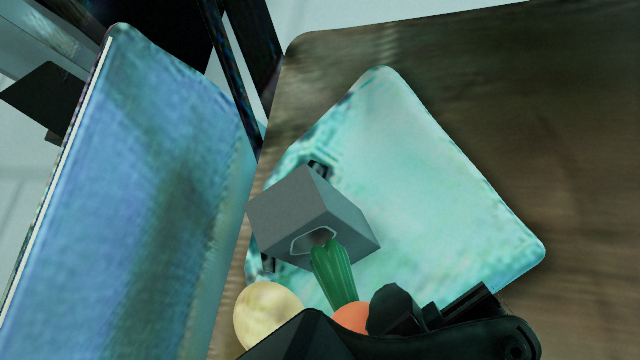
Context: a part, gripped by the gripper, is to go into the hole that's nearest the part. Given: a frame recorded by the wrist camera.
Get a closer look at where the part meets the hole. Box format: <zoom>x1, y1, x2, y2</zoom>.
<zoom>230, 130, 410, 310</zoom>
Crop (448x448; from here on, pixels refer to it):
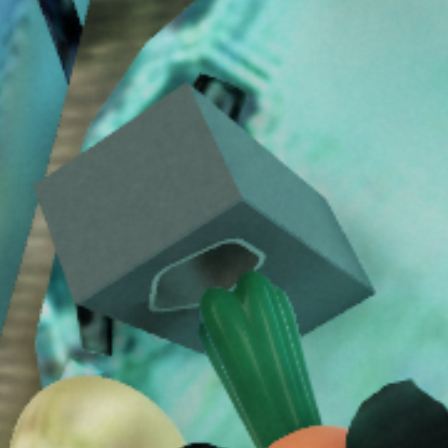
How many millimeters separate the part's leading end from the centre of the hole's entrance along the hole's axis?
6 mm
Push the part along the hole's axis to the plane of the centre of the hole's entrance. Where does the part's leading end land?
(222, 268)
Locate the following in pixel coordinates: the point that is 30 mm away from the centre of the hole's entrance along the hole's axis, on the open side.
(270, 427)
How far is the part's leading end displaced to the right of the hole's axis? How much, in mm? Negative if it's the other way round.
3
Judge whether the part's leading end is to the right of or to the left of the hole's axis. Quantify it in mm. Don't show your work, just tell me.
3 mm right
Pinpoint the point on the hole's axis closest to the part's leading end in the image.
(216, 303)
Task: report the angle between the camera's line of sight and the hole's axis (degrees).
65
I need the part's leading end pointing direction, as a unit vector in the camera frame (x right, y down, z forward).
[-0.33, -0.67, 0.67]
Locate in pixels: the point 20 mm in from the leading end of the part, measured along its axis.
(274, 387)
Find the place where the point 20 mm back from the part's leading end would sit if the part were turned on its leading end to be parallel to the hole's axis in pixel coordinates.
(278, 395)
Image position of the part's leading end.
(233, 295)
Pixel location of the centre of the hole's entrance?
(205, 277)
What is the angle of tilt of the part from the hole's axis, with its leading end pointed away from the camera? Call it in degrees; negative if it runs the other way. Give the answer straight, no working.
10
